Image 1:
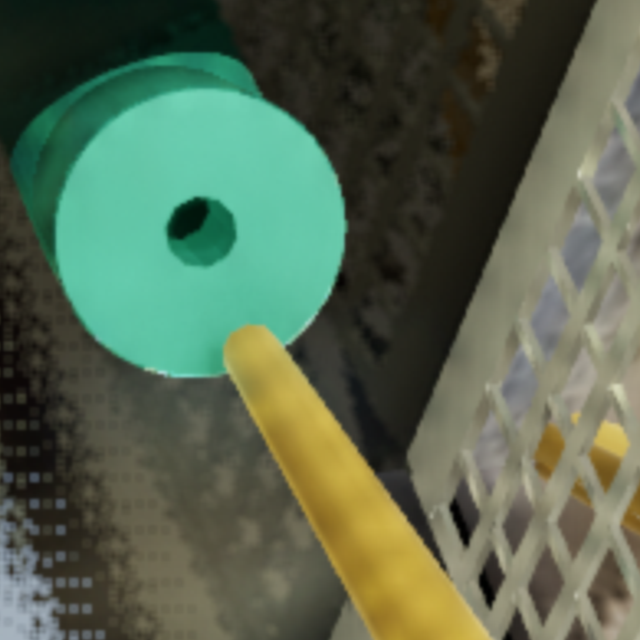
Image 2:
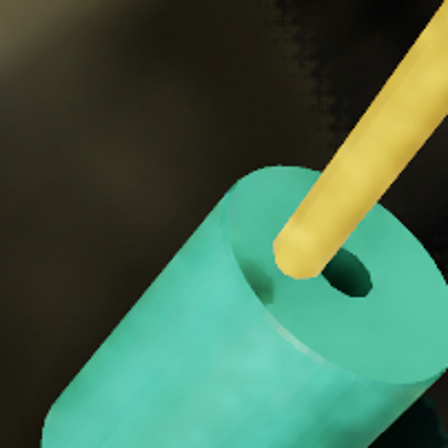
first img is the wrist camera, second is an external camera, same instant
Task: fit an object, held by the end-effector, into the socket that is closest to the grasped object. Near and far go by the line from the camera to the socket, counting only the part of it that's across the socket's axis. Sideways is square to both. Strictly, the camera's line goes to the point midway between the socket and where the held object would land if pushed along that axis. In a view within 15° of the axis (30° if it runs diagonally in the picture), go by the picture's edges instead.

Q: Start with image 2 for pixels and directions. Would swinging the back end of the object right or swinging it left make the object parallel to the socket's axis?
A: right
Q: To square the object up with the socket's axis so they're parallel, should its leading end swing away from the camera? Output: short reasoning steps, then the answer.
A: If it were straight, the object would be seen about 55° from end-on
It's seen about 46° from end-on
Its back end leans 55 - 46 = 9° towards the camera, so its leading end points away from the camera
Final answer: no
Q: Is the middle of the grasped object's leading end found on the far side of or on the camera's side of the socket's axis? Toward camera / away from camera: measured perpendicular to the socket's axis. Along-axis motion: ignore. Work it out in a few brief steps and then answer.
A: Leading end at [293, 261], socket at [344, 270]
Gap along the axis ≈ 3.7 mm
Pushed straight in, it lands at [269, 288]
Its miss has a component of 62.8 px towards the camera
Scale that way ≈ 6.7 px/mm
Offset = 62.8 / 6.7 = 9.4 mm
Final answer: camera's side
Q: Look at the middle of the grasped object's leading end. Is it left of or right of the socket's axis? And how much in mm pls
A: left, 3.7 mm
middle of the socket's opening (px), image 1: [201, 232]
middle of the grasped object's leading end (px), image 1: [248, 348]
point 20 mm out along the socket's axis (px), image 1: [228, 259]
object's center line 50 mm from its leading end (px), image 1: [380, 558]
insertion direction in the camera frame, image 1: [-0.27, 0.03, 0.96]
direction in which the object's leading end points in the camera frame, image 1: [-0.33, -0.12, 0.94]
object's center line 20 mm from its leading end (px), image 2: [407, 110]
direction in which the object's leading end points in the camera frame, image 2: [-0.34, 0.58, 0.74]
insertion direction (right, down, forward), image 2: [-0.46, 0.62, 0.64]
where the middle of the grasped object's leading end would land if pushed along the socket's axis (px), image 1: [243, 341]
